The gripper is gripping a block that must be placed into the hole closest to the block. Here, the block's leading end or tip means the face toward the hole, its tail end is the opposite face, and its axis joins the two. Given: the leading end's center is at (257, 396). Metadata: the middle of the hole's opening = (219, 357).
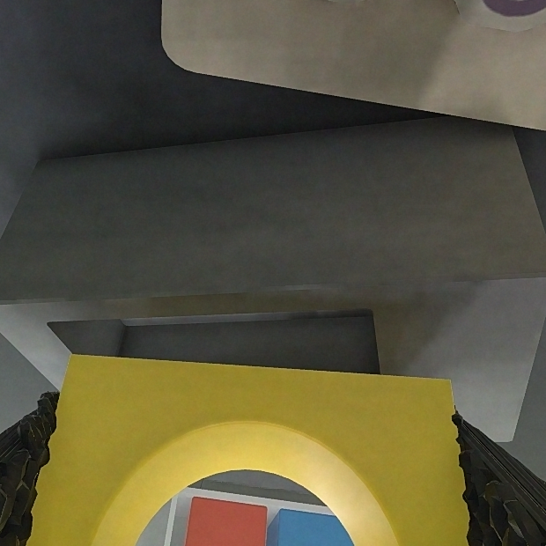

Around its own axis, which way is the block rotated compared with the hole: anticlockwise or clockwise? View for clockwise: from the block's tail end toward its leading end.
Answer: clockwise

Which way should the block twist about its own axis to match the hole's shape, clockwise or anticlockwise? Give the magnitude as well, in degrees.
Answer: anticlockwise, 14°

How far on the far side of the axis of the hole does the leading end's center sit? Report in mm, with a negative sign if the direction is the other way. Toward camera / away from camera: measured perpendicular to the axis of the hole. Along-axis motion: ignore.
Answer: -5.8

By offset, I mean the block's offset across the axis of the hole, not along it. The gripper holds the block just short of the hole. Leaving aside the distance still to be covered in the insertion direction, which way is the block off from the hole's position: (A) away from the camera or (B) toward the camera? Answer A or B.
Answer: B

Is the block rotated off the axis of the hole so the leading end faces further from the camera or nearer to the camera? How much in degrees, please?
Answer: nearer, 5°

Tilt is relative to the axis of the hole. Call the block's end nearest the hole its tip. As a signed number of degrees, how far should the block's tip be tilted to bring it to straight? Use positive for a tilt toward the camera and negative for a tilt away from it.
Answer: -5°

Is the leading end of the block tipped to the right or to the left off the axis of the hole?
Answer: left

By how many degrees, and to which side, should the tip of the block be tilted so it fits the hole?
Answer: 2° to the right

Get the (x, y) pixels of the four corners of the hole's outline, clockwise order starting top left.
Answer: (44, 322), (372, 308), (382, 389), (107, 393)

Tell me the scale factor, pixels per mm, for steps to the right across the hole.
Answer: 5.3

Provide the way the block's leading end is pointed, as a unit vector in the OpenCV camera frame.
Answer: [0.06, -0.80, 0.60]

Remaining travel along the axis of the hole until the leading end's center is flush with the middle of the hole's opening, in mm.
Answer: 9.5 mm

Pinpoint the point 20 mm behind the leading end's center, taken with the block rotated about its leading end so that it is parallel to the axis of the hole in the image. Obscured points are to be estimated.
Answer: (246, 526)

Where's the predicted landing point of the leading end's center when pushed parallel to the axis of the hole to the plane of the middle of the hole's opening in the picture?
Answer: (261, 346)
